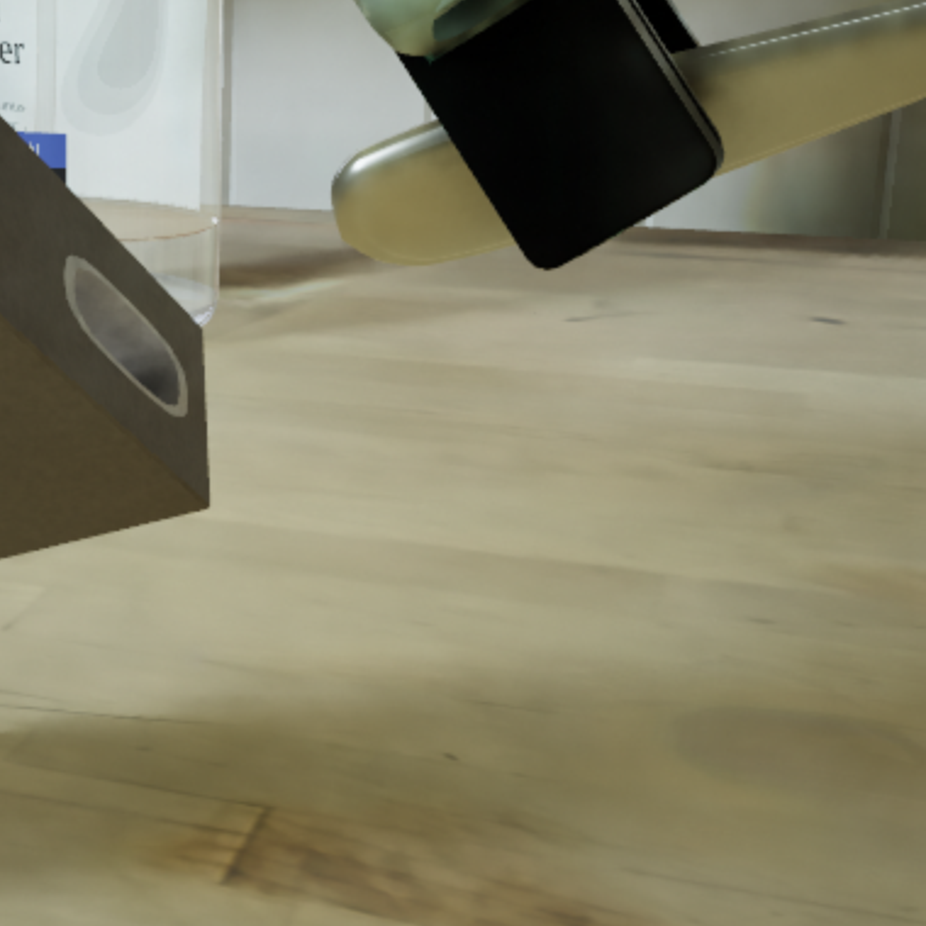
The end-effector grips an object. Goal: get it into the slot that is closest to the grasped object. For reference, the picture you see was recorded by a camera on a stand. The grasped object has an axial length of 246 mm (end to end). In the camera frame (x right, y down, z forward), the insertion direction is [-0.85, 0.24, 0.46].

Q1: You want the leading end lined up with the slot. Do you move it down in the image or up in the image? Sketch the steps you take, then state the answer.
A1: Leading end at [340, 225], slot at [129, 339]
Gap along the axis ≈ 29.6 mm
Pushed straight in, it lands at [114, 294]
Its miss has a component of 47.0 px up in the image
Scale that way ≈ 8.17 px/mm
Offset = 47.0 / 8.17 = 5.8 mm
Final answer: Down
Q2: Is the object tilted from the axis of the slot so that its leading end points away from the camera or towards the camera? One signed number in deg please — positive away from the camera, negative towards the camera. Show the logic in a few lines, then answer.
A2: If it were straight, the object would be seen about 74° from end-on
It's seen about 73° from end-on
Its rear end leans 74 - 73 = 1° towards the camera, so its leading end points away from the camera
Final answer: +1
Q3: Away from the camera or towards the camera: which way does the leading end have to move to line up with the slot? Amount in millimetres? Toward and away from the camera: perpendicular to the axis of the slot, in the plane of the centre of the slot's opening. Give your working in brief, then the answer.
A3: Leading end at [340, 225], slot at [129, 339]
Gap along the axis ≈ 29.6 mm
Pushed straight in, it lands at [114, 294]
Its miss has a component of 1.7 px towards the camera
Scale that way ≈ 3.17 px/mm
Offset = 1.7 / 3.17 = 0.5 mm
Final answer: Away, 0.5 mm
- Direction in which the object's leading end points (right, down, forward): [-0.85, 0.23, 0.48]
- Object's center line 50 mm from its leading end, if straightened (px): [794, 86]
